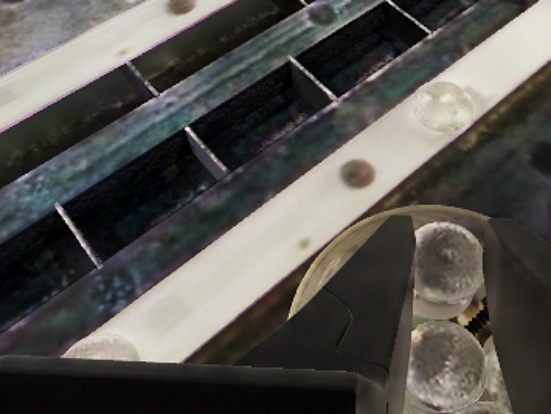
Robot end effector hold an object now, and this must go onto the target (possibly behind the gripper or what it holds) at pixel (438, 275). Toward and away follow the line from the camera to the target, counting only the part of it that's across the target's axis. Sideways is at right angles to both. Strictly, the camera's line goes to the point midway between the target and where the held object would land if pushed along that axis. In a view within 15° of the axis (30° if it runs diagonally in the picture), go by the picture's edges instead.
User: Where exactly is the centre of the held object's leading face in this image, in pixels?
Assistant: (443, 263)
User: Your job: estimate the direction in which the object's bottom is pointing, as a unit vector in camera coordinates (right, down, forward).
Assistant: [0.01, 0.50, 0.86]
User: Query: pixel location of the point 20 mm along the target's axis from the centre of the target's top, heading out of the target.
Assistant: (457, 231)
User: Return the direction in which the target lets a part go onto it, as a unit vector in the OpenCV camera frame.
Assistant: [-0.04, 0.58, 0.81]
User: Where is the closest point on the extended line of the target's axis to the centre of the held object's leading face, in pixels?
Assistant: (443, 263)
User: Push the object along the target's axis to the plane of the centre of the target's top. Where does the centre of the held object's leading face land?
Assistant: (438, 274)
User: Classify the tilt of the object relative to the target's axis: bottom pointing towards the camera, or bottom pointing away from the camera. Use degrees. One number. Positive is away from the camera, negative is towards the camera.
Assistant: 6
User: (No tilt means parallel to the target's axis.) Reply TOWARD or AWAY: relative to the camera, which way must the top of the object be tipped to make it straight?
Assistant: AWAY
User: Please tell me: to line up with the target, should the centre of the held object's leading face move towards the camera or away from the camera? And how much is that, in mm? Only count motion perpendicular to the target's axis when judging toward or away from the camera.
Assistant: 0.1 mm towards
